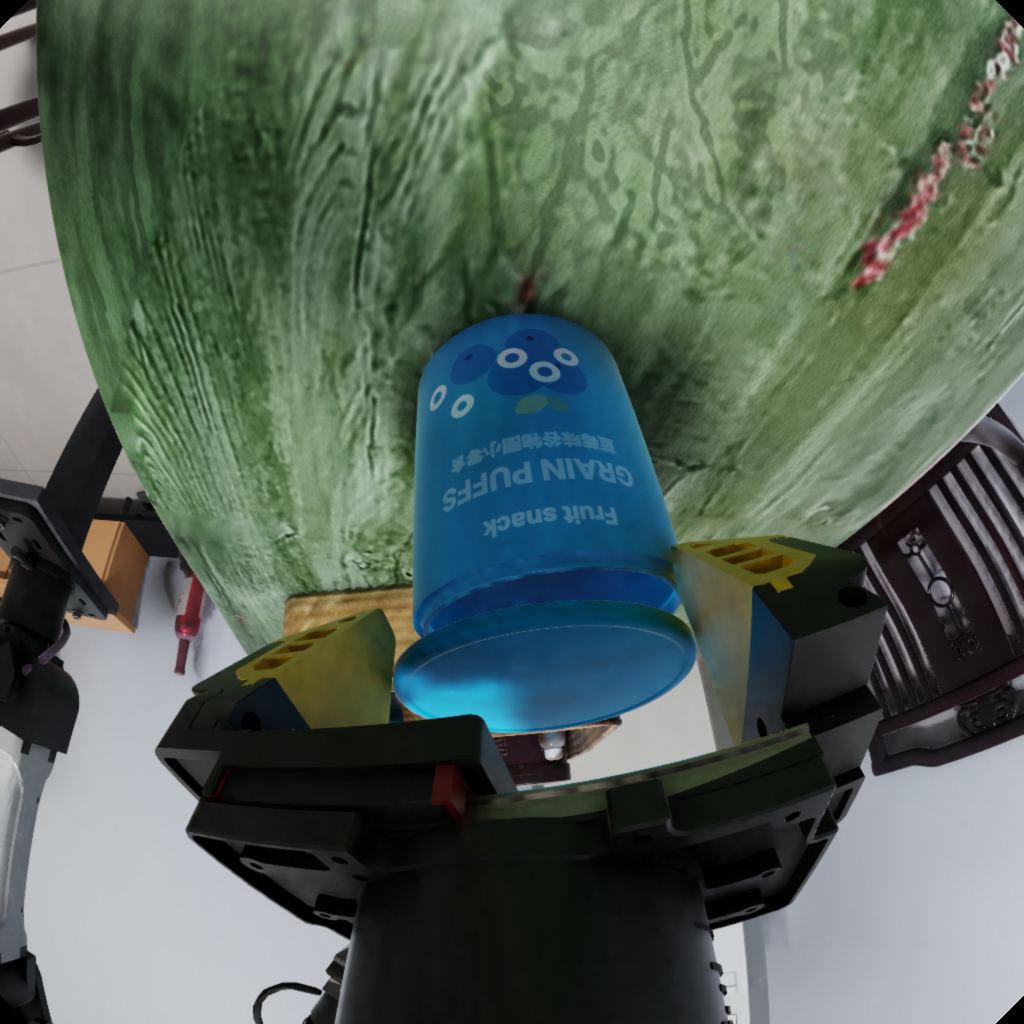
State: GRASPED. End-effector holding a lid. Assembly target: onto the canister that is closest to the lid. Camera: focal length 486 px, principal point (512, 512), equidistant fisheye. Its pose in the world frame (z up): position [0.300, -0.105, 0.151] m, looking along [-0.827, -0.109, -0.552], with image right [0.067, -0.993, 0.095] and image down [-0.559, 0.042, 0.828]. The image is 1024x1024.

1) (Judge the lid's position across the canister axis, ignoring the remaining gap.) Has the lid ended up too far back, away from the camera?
Yes

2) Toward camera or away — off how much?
1.7 mm away from the camera.

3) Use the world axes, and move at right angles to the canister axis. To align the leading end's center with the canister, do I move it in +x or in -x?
+x

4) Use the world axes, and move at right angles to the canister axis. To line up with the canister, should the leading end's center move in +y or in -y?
-y

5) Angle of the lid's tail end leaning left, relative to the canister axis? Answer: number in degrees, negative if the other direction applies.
0

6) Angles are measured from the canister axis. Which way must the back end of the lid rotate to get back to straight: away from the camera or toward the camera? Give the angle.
Away from the camera, 8°

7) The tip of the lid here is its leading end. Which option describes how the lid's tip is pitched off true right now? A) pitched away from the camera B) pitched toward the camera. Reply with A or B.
A

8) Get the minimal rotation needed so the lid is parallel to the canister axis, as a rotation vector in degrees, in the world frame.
[2, -8, 0]

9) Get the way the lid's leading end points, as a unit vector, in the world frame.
[-0.14, -0.03, -0.99]

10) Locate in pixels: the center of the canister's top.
(554, 627)

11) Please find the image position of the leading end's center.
(546, 677)

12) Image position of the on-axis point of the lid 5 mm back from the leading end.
(548, 690)

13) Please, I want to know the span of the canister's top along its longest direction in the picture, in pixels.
262 px

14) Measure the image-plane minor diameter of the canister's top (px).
91 px

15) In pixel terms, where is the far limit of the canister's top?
(557, 661)

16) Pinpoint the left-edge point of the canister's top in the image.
(426, 642)

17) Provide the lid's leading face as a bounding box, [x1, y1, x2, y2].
[394, 599, 693, 721]

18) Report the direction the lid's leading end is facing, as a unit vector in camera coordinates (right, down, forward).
[-0.07, -0.75, 0.66]

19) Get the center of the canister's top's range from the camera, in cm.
16.8 cm

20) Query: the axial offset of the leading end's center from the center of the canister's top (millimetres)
16.8 mm

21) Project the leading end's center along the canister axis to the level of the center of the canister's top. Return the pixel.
(540, 630)

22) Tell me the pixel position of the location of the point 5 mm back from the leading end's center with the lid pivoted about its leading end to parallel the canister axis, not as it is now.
(548, 691)
